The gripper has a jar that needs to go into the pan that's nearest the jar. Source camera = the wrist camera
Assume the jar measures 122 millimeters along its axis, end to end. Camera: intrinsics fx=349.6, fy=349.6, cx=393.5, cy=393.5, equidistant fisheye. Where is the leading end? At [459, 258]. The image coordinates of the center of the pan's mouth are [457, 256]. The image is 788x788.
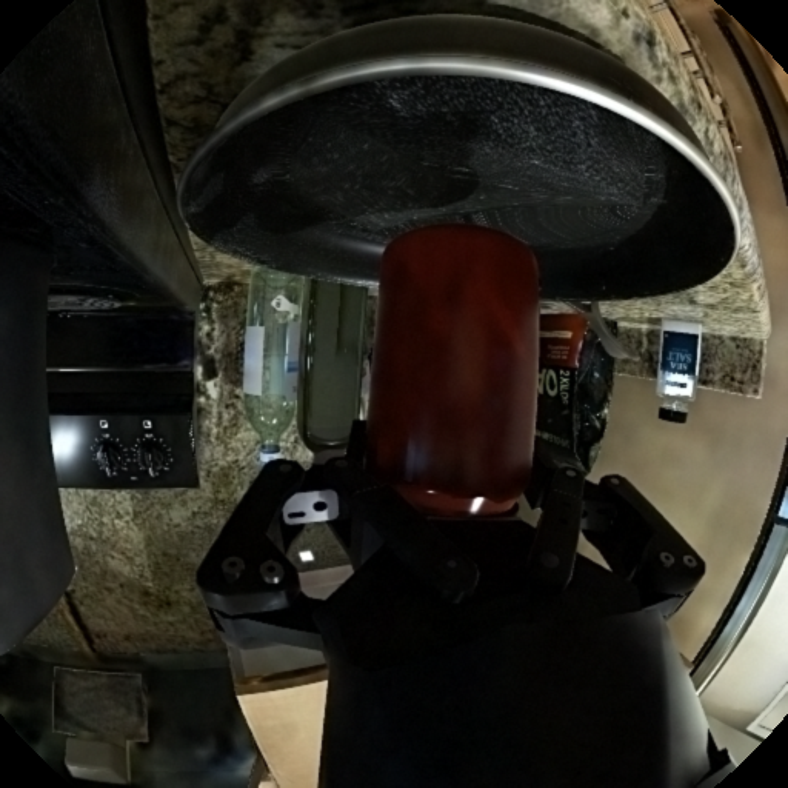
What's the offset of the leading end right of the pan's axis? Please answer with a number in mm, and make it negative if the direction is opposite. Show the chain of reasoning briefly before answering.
Leading end at [459, 258], pan at [457, 256]
Gap along the axis ≈ 6.8 mm
Pushed straight in, it lands at [460, 244]
Its miss has a component of 2.6 px right
Scale that way ≈ 2.0 px/mm
Offset = 2.6 / 2.0 = 1.3 mm
Answer: 1.3
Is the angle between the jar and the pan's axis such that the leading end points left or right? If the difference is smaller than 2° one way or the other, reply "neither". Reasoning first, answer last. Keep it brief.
Leading end at [459, 258]
50 mm back along its center line: [455, 363]
If it were straight, that would be at [452, 364]
The difference has a component of 2.8 px right
At about 2.23 px/mm, that's 2.8 / 2.23 = 1.3 mm
Its back end leans asin(1.3 / 50) = 1° that way, so its leading end points left
Answer: neither
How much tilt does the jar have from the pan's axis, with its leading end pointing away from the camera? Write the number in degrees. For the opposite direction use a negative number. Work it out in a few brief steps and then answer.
If it were straight, the jar would be seen about 75° from end-on
It's seen about 64° from end-on
Its back end leans 75 - 64 = 11° towards the camera, so its leading end points away from the camera
Answer: 11
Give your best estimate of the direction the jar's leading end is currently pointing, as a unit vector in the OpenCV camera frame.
[0.08, -1.00, 0.05]
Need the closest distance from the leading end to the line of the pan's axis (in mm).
22.5
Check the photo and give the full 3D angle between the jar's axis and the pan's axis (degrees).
11
